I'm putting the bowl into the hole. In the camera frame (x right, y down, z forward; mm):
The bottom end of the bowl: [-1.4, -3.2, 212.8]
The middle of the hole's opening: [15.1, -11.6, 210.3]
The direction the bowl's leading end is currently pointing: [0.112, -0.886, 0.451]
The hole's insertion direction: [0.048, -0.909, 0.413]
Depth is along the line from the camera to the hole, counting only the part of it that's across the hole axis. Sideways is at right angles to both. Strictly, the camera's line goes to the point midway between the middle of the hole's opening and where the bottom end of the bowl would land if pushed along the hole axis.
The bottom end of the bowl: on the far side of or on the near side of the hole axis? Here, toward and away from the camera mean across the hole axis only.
far side

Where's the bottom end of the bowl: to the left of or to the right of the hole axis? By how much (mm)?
16.2 mm left

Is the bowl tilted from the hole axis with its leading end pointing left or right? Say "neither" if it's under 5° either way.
neither

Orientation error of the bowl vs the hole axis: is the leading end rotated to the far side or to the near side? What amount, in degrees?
3° to the far side
